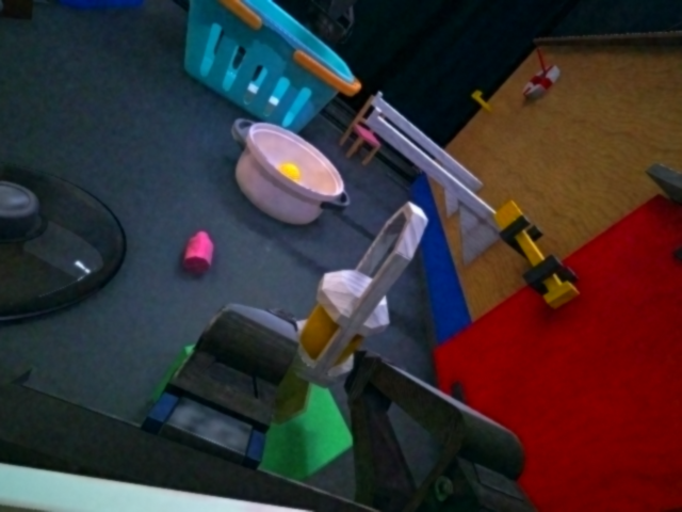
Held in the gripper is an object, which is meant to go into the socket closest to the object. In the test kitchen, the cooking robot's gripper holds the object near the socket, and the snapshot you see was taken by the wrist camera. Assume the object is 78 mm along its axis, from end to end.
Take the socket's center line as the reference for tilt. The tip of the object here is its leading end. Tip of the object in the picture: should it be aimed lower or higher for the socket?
higher

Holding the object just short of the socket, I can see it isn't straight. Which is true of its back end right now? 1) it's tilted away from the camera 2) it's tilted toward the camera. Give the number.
1

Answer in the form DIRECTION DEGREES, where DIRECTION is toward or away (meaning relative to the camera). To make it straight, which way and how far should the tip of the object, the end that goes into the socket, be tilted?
away 5

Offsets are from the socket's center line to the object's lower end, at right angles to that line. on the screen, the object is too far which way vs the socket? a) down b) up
a

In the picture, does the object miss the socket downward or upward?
It misses downward in the picture.
